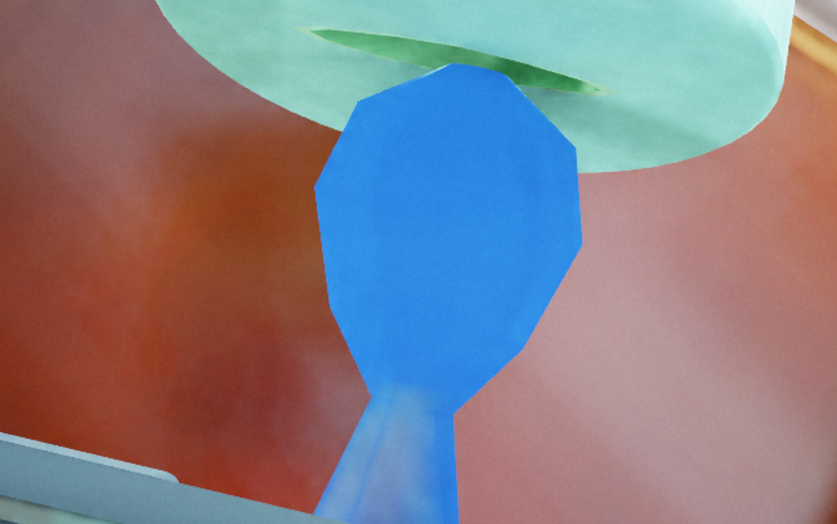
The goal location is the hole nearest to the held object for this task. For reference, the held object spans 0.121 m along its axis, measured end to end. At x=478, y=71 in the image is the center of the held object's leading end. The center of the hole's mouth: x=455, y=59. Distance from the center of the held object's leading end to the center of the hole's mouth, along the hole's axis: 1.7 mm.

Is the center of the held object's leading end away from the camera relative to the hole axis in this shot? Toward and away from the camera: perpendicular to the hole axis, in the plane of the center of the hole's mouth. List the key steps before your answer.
Leading end at x=478, y=71, hole at x=455, y=59
Gap along the axis ≈ 1.7 mm
Pushed straight in, it lands at x=480, y=59
Its miss has a component of 5.8 px toward the camera
Scale that way ≈ 3.23 px/mm
Offset = 5.8 / 3.23 = 1.8 mm
=> No
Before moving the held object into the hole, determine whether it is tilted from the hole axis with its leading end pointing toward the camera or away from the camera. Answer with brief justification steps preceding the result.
If it were straight, the held object would be seen about 67° from end-on
It's seen about 69° from end-on
Its back end leans 69 - 67 = 2° away from the camera, so its leading end points toward the camera
=> Toward
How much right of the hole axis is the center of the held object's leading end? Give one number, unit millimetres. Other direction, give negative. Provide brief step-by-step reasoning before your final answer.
Leading end at x=478, y=71, hole at x=455, y=59
Gap along the axis ≈ 1.7 mm
Pushed straight in, it lands at x=480, y=59
Its miss has a component of 24.9 px right
Scale that way ≈ 7.83 px/mm
Offset = 24.9 / 7.83 = 3.2 mm
=> 3.2
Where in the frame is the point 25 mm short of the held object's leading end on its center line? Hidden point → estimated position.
x=438, y=260
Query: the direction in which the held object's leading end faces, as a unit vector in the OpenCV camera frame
[0.21, -0.96, 0.19]
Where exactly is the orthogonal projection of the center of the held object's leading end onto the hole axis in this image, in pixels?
x=452, y=71
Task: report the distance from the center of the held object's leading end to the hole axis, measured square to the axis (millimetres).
3.6
